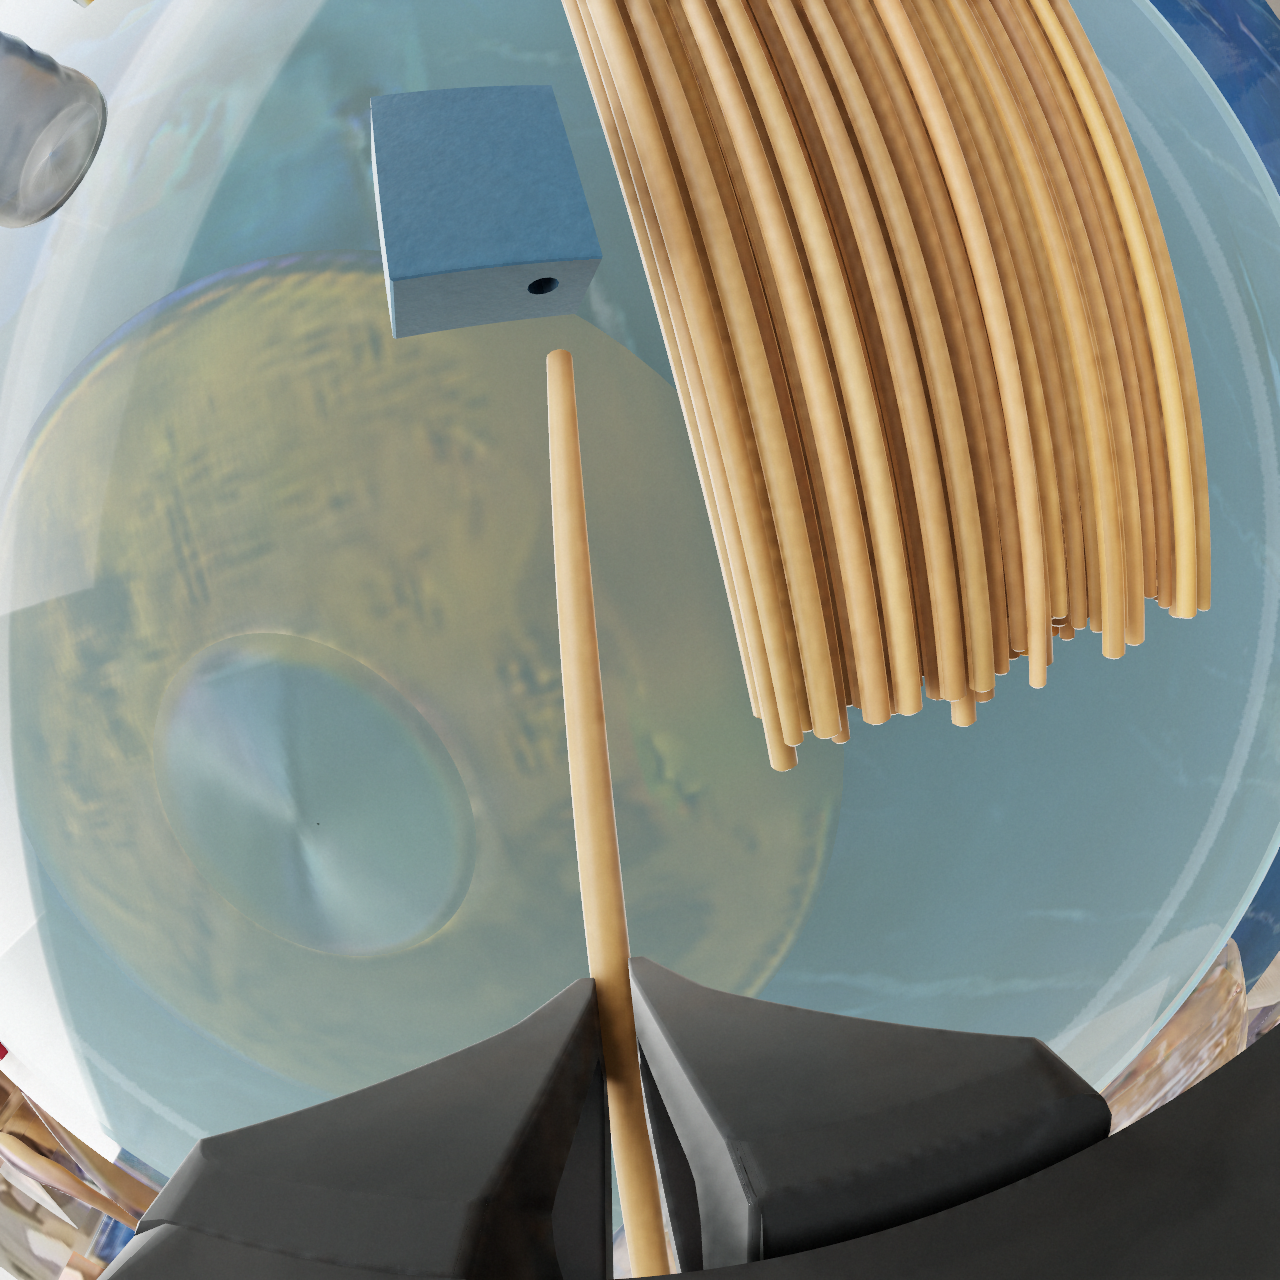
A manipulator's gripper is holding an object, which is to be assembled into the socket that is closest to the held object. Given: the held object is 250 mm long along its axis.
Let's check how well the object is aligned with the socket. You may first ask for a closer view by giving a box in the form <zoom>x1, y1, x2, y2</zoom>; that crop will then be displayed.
<zoom>430, 170, 730, 470</zoom>
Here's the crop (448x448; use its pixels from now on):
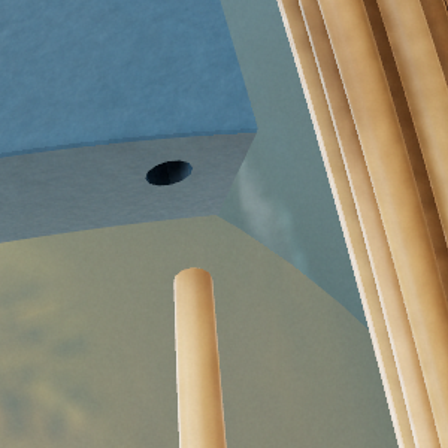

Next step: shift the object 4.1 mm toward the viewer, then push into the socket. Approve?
No. Tilt the object's tail end 7.8° to the right and 17.1° away from the viewer, pivoting on its leading end. Then make that move, and push it straight in.
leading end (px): (192,276)
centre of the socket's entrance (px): (169,173)
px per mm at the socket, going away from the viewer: 3.5
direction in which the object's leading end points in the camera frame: [-0.10, -0.96, 0.26]
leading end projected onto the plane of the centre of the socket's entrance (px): (171,187)
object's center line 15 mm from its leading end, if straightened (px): (217,374)
